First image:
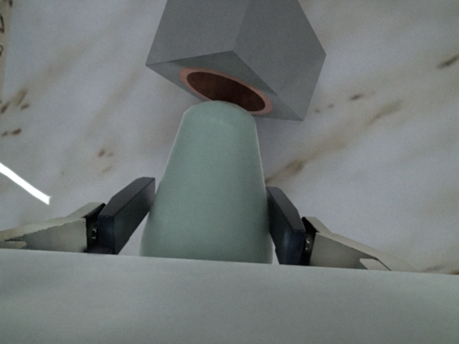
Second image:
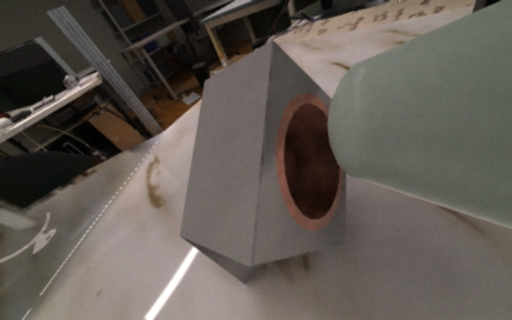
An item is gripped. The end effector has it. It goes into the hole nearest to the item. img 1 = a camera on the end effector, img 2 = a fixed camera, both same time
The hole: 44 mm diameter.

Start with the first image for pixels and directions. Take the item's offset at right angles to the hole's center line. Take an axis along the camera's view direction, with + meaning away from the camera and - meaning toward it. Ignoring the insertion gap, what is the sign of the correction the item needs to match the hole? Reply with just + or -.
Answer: +
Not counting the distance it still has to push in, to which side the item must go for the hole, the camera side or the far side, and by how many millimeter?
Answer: To the far side, 14.0 mm.
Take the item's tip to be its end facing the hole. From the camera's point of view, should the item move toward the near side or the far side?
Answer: Toward the far side.
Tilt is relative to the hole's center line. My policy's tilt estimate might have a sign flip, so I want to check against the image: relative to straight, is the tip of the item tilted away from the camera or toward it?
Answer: The tip is tilted toward the camera.
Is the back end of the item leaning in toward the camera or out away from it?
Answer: away
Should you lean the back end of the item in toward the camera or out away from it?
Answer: toward
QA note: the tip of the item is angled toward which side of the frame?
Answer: Left
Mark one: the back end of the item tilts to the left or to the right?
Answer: right
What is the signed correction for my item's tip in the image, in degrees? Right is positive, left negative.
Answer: 14°
